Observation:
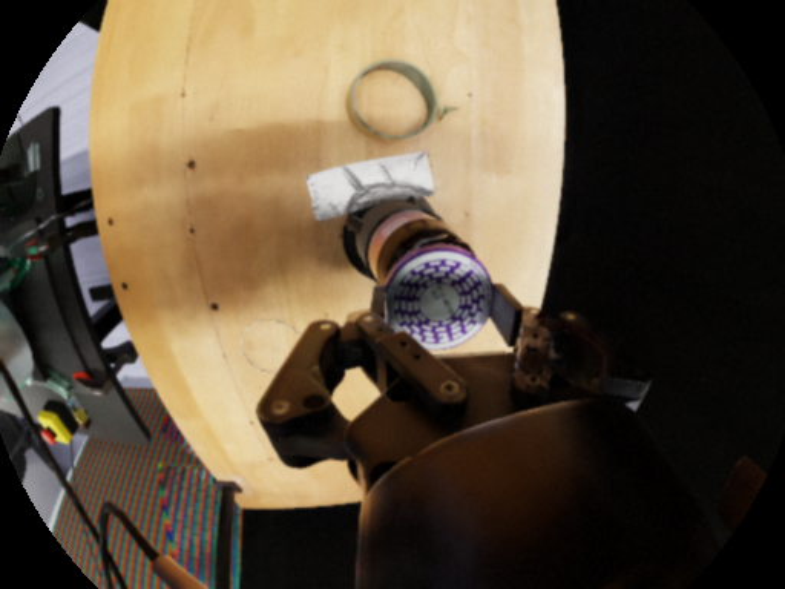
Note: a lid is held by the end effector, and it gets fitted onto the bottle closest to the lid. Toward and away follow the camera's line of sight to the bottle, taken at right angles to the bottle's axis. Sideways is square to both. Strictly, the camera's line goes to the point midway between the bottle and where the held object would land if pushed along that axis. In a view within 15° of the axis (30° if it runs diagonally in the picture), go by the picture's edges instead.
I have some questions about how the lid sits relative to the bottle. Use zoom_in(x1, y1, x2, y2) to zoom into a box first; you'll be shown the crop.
zoom_in(330, 190, 520, 380)
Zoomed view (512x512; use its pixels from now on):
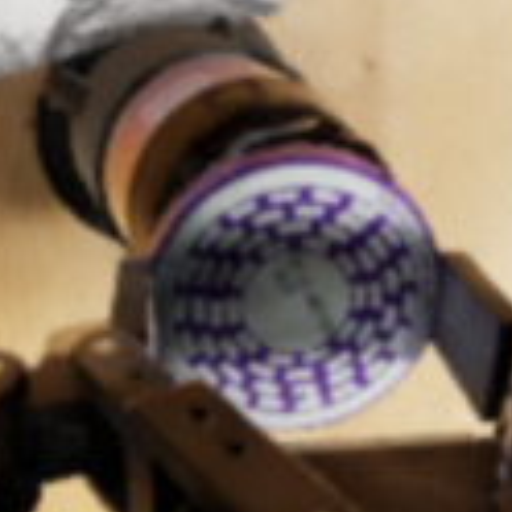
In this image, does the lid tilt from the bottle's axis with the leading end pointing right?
Yes
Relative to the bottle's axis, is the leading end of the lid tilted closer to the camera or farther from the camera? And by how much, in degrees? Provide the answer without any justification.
9° farther
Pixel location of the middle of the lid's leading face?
[291, 289]
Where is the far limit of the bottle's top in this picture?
[365, 322]
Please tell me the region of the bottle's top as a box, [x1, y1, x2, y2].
[178, 126, 408, 358]
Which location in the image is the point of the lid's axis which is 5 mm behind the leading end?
[295, 299]
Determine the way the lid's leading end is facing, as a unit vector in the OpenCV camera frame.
[-0.02, -0.41, 0.91]
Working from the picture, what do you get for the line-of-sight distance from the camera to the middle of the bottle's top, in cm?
18.6 cm
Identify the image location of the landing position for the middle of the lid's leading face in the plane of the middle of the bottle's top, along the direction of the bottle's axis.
[271, 266]
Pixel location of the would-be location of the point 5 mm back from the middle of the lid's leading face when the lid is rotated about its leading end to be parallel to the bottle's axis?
[299, 299]
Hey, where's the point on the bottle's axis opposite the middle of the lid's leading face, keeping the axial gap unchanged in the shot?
[322, 272]
